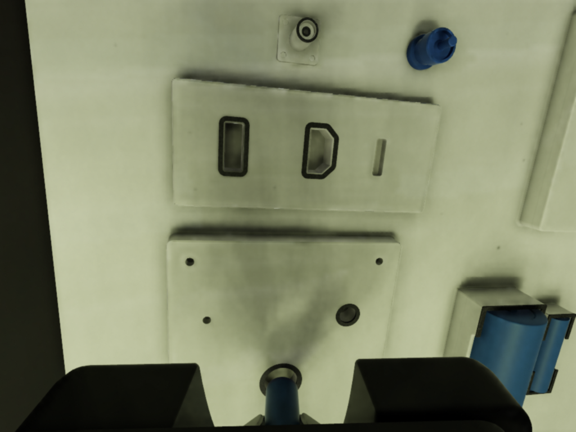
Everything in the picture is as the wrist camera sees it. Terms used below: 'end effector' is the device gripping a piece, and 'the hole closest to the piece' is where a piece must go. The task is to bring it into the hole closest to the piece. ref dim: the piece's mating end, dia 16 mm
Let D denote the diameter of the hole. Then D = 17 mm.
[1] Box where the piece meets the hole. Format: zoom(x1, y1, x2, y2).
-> zoom(220, 332, 320, 432)
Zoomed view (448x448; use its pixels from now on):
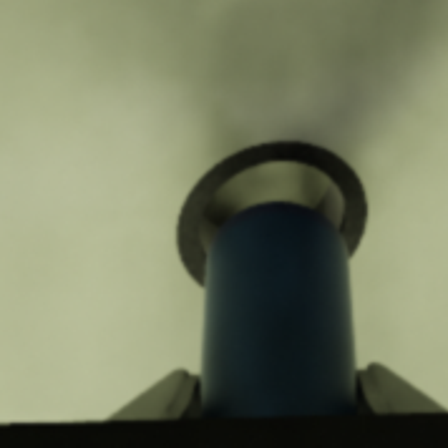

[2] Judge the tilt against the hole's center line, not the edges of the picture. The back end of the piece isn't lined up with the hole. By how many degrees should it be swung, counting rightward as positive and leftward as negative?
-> +8°

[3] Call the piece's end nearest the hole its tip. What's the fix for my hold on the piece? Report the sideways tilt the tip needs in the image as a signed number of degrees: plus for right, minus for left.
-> -8°

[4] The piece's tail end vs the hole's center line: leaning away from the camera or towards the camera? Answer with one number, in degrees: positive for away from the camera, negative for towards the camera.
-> -5

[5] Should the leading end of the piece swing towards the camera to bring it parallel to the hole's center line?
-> Yes

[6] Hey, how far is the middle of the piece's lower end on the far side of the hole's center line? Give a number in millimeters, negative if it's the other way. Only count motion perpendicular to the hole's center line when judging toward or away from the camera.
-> 0.3

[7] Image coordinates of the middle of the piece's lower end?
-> (277, 260)

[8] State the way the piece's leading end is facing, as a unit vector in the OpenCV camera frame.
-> [-0.02, -0.20, 0.98]

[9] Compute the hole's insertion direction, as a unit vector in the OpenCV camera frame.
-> [-0.18, -0.25, 0.95]

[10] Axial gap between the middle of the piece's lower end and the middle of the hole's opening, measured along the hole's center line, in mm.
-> 5.0 mm

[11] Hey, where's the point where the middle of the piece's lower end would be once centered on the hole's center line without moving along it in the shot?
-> (280, 257)

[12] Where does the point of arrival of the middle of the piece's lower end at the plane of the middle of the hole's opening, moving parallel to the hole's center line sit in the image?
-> (270, 227)
